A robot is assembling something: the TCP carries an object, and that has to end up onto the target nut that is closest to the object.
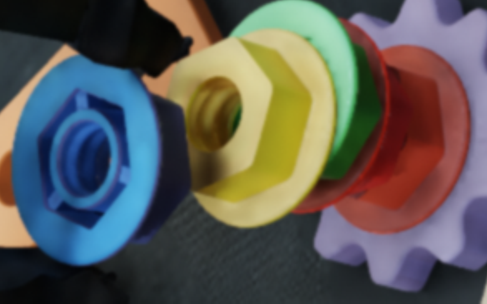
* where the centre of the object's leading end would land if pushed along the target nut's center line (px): (186, 177)

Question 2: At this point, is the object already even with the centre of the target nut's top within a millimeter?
no
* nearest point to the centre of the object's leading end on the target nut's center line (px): (164, 99)

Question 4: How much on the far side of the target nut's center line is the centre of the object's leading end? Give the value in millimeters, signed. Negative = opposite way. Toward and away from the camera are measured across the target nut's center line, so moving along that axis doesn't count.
1.9

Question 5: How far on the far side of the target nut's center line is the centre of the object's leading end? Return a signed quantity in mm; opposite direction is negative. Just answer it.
1.9
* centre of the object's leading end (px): (137, 163)
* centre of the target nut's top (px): (212, 113)

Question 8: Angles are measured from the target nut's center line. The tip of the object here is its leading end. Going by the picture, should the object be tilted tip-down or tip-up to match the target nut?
tip-down
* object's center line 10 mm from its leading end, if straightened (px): (94, 152)
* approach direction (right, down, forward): [0.64, 0.23, 0.74]
